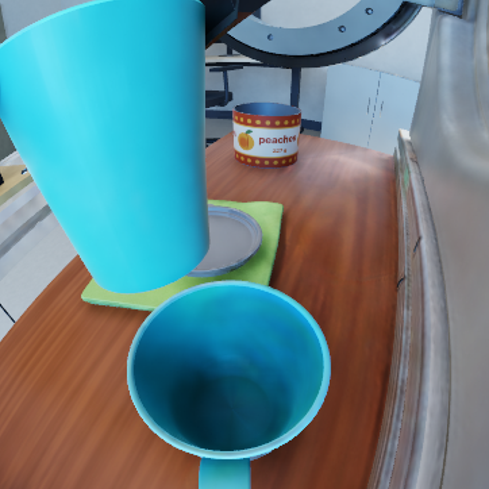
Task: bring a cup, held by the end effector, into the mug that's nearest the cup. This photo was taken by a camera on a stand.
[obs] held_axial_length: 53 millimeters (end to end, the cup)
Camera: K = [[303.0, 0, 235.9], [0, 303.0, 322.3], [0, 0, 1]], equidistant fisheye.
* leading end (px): (150, 254)
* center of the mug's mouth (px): (227, 353)
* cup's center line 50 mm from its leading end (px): (93, 45)
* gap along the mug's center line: 26 mm
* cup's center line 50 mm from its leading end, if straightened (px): (103, 39)
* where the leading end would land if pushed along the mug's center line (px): (169, 319)
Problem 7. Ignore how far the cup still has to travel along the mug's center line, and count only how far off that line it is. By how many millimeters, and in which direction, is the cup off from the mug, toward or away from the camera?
16 mm away from the camera
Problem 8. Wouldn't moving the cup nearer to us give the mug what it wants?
Yes
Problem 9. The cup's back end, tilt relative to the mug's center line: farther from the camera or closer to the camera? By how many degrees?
farther, 6.3°
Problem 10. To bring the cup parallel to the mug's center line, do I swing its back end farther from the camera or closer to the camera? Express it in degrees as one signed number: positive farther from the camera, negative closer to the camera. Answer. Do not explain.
-6.3
